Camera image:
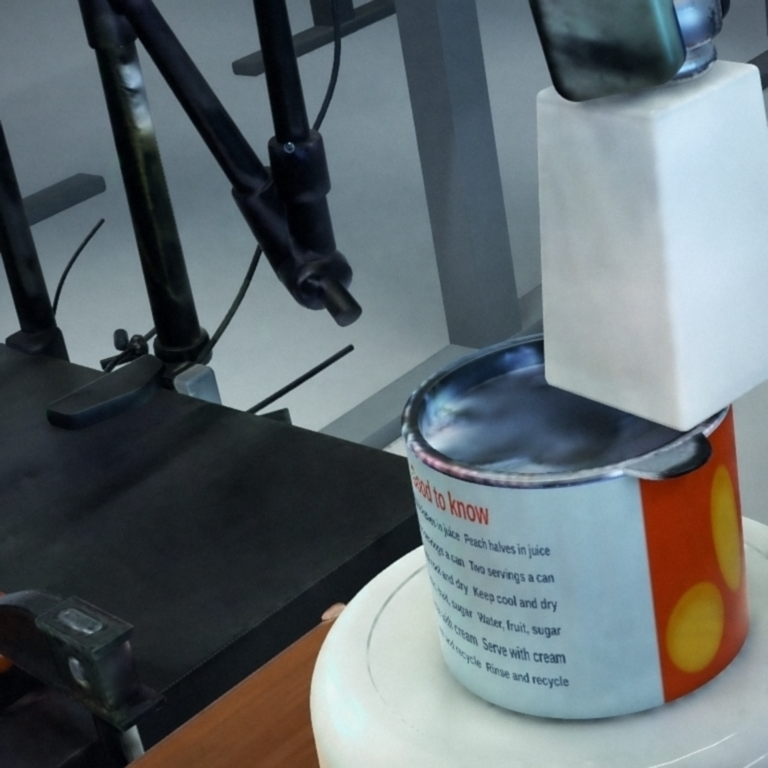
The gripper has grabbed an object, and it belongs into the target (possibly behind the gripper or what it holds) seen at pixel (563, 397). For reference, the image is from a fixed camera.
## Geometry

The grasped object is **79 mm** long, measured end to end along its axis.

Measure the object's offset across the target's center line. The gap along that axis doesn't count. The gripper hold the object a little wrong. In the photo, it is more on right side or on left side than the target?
Right side

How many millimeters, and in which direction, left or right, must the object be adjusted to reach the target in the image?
21 mm, left

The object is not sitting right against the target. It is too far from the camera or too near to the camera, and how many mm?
Too near to the camera, by 7 mm.

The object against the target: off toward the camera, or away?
toward the camera

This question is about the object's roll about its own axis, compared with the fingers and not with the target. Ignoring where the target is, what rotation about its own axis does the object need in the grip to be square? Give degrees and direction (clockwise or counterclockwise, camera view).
24° counterclockwise

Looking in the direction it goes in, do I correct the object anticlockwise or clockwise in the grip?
anticlockwise

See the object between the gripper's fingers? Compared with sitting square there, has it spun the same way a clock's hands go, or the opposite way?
It has spun the same way as a clock's hands, by 24°.
